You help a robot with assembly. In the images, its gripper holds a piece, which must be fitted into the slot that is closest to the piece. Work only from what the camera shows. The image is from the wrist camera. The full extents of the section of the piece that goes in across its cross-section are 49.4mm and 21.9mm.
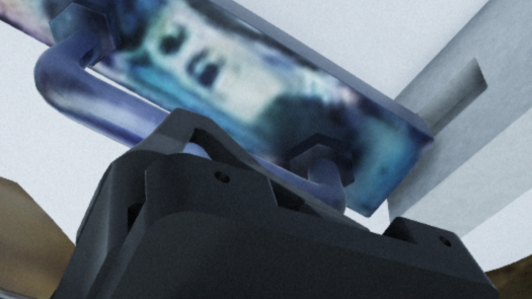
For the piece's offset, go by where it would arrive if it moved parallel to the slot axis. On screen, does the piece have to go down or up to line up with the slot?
Up
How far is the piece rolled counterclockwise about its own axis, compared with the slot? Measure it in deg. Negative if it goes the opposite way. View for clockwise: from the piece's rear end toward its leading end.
+13
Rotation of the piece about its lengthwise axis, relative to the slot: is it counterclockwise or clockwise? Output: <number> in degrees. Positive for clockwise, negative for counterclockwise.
-13
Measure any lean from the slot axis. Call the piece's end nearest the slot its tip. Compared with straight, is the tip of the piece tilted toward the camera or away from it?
The tip is tilted 5° toward the camera.
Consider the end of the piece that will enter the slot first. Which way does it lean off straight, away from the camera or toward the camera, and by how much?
Toward the camera, 5°
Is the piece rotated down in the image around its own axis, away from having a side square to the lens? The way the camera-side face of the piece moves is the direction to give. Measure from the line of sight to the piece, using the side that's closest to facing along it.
Yes
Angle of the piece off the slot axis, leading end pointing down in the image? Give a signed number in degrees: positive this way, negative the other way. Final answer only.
+1
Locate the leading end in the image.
(398,169)
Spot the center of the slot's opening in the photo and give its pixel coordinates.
(439,110)
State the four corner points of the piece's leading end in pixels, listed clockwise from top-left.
(425,119), (437,140), (370,220), (365,194)
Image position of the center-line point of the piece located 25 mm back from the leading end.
(352,144)
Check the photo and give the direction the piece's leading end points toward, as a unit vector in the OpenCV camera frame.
[0.87, 0.47, 0.14]
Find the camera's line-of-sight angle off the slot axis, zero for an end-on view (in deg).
60
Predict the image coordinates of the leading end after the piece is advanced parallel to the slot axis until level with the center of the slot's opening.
(403,172)
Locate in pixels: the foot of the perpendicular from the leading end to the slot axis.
(434,108)
